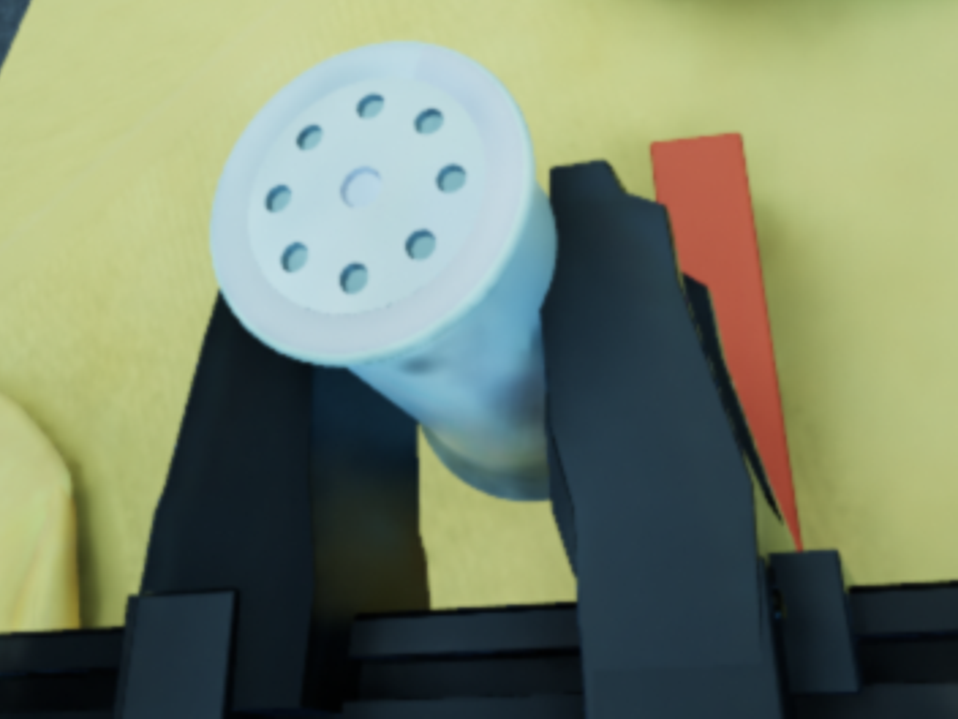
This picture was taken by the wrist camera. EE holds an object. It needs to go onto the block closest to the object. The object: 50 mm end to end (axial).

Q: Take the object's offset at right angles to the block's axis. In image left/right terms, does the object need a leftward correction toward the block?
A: No
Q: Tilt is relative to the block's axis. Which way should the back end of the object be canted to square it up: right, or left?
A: It should be canted right.
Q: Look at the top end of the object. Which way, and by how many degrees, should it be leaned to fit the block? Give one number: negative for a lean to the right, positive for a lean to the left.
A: -7.4°
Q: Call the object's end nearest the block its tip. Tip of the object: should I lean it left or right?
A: Left.
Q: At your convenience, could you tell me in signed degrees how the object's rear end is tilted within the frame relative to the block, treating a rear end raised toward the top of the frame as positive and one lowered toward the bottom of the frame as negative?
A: +8.6°
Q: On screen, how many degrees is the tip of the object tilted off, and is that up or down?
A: 8.6°, down
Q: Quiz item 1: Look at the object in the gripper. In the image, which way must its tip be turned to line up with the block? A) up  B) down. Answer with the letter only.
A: A
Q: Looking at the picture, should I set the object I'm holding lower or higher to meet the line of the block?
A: lower
